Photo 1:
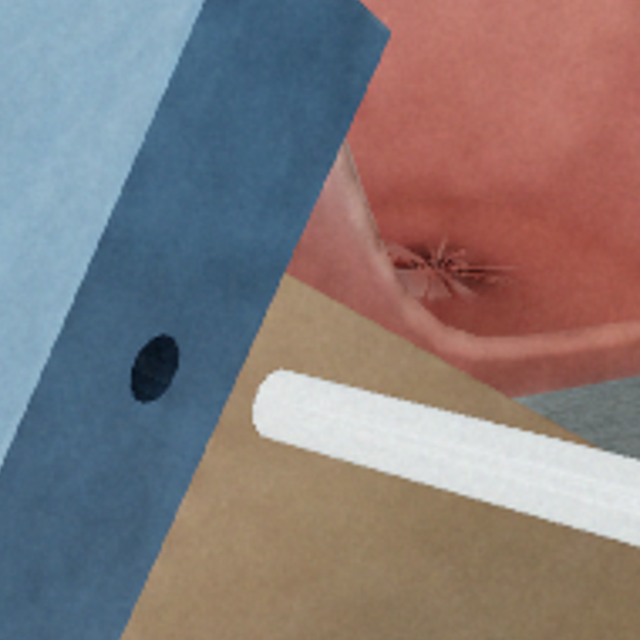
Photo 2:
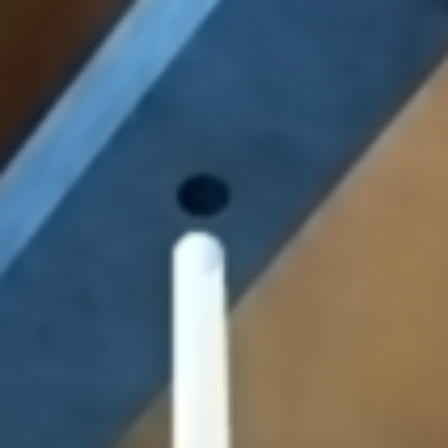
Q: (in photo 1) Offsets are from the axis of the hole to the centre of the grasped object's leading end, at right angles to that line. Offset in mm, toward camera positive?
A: 2 mm

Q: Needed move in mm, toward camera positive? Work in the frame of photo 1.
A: -2 mm

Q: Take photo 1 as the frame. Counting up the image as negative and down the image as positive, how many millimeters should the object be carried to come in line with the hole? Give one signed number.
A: +1 mm

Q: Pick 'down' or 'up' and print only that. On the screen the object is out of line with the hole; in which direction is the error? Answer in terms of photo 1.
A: up

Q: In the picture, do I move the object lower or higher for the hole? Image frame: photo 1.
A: Move it lower in the picture.

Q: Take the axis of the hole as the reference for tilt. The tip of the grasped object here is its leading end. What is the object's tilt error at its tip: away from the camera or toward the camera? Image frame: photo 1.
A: The tip is off by 5.1° away from the camera.

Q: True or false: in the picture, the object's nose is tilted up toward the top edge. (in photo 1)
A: False
